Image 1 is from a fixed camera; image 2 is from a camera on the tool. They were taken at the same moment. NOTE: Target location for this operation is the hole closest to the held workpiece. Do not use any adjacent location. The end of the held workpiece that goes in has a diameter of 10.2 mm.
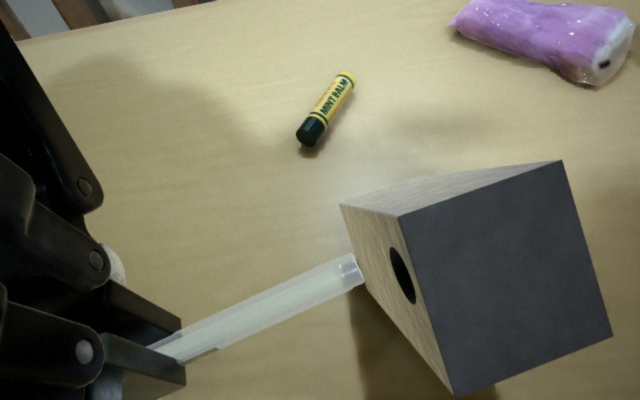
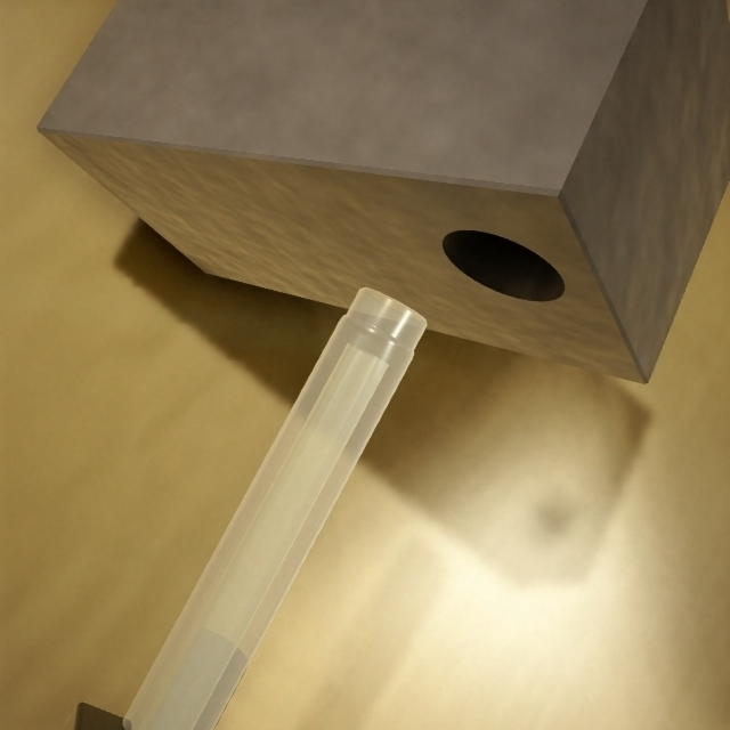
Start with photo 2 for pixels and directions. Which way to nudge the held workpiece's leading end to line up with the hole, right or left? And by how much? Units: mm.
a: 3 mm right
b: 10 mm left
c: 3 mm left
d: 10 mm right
d

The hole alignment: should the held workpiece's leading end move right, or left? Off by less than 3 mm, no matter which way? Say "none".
right

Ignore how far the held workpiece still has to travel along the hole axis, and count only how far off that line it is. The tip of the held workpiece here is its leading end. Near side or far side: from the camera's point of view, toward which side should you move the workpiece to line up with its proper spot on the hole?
Near side

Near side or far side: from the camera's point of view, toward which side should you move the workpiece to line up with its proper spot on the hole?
Near side

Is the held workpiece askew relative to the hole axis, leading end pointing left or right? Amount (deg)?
right, 3 degrees

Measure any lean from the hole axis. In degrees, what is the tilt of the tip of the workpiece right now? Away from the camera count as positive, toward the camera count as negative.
-10°

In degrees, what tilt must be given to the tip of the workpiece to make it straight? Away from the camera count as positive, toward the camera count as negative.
+10°
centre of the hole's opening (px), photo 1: (401, 275)
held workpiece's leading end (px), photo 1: (358, 267)
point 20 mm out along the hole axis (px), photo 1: (332, 300)
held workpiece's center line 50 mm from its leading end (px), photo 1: (209, 334)
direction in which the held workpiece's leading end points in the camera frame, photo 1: [0.90, -0.43, -0.07]
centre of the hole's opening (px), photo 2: (502, 267)
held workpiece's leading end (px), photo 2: (394, 304)
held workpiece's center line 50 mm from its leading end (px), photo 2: (201, 662)
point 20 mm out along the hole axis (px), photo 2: (435, 410)
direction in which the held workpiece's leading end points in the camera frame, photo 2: [0.47, -0.88, 0.04]
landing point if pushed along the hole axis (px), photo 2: (426, 240)
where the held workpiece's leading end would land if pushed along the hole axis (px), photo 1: (387, 256)

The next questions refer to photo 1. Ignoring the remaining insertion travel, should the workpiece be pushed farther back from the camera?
No.

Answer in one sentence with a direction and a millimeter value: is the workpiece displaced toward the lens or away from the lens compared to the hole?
It is displaced 8 mm away from the lens.
